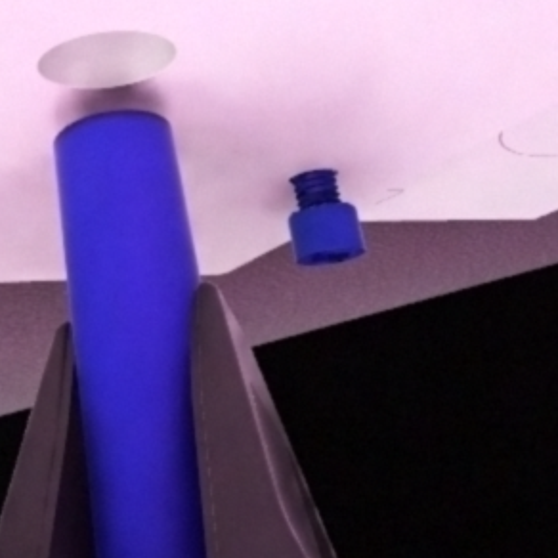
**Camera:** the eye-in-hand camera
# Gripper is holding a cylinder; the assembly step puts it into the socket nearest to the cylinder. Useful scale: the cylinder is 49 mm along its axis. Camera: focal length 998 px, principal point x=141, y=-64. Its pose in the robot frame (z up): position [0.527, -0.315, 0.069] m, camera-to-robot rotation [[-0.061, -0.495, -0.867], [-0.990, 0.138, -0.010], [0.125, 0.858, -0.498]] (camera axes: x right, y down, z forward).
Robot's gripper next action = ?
Swing the cylinder's back end 7.5° away from the viewer, pivoting on its leading end. Shift the cylinder 9 mm toward the viewer. Then push it straight in.
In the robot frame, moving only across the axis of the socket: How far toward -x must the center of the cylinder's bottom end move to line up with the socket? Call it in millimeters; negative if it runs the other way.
-9
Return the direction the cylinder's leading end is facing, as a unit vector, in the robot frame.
[-0.13, 0.04, -0.99]
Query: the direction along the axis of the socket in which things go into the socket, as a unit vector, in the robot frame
[0.00, 0.00, -1.00]
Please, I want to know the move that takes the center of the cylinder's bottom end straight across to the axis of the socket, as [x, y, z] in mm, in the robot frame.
[9.3, -0.9, 0.0]
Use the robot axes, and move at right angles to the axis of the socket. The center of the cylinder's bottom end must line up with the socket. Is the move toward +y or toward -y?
-y
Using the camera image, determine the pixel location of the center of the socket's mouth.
x=107, y=62
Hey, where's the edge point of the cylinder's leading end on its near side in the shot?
x=108, y=107
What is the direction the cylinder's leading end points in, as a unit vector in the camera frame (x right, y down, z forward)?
[-0.15, -0.78, 0.61]
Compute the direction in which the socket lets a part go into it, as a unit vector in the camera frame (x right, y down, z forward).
[-0.12, -0.86, 0.50]
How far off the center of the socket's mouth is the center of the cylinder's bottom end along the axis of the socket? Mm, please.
6 mm
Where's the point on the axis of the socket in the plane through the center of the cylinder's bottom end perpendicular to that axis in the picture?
x=113, y=110
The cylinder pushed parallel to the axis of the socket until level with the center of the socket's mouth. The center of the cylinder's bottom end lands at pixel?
x=107, y=90
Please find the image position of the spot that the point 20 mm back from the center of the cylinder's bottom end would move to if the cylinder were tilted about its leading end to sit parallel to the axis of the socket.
x=131, y=296
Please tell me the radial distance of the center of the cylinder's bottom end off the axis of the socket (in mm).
9
